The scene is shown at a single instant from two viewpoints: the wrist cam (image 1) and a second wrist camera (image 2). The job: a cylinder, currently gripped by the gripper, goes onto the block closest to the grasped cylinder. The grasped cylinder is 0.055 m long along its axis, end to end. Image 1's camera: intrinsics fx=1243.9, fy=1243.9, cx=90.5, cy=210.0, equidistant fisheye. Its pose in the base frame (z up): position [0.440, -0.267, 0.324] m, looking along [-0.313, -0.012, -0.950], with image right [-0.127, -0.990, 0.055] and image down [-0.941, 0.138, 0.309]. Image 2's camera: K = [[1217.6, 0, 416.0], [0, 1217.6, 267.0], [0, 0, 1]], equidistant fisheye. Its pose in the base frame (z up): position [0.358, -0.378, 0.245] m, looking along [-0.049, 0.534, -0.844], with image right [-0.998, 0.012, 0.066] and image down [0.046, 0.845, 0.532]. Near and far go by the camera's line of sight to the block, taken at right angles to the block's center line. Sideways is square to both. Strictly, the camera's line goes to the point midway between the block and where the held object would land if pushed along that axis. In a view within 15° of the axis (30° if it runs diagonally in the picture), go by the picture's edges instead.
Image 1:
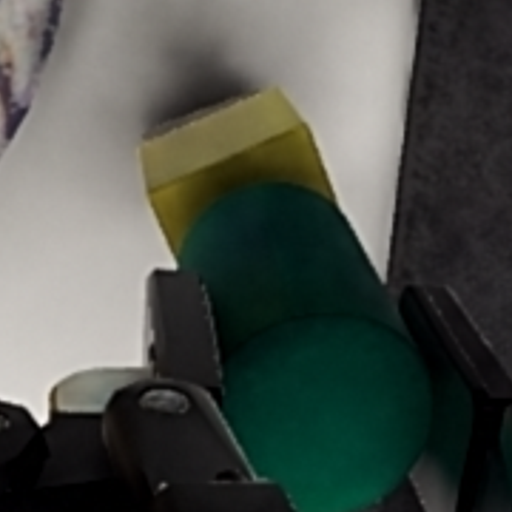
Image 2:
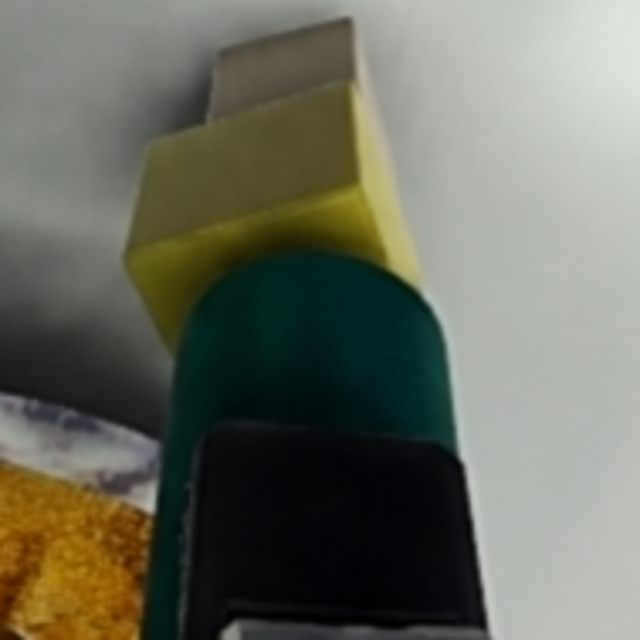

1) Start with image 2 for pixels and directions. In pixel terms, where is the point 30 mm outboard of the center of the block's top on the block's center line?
(275, 502)
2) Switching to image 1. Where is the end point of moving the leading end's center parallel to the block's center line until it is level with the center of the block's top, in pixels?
(260, 253)
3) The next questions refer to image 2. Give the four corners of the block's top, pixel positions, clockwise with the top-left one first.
(117, 257), (366, 186), (436, 389), (211, 447)
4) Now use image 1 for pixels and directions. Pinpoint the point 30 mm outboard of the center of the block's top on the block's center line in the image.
(294, 300)
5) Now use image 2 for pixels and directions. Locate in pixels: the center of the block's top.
(282, 326)
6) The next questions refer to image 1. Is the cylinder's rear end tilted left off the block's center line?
Yes
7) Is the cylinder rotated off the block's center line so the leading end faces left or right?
Right
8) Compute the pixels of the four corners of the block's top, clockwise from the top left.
(144, 189), (309, 122), (364, 275), (207, 339)
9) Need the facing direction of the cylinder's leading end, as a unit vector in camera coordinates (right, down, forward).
[0.01, -0.33, 0.94]
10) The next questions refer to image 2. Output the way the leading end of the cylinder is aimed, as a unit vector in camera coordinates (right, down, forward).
[-0.08, -0.59, 0.81]
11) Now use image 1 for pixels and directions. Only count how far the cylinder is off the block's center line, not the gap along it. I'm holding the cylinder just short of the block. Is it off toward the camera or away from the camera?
It's off away from the camera.
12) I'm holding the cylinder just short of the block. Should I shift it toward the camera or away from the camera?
I should shift it toward the camera.
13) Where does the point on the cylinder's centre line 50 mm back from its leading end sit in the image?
(315, 411)
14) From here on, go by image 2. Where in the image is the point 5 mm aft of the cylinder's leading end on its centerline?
(313, 388)
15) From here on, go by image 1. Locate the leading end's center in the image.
(268, 267)
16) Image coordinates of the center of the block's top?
(257, 233)
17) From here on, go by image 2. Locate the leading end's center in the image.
(312, 358)
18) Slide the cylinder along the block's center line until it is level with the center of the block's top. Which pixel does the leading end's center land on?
(312, 323)
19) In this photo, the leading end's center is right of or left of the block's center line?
Right
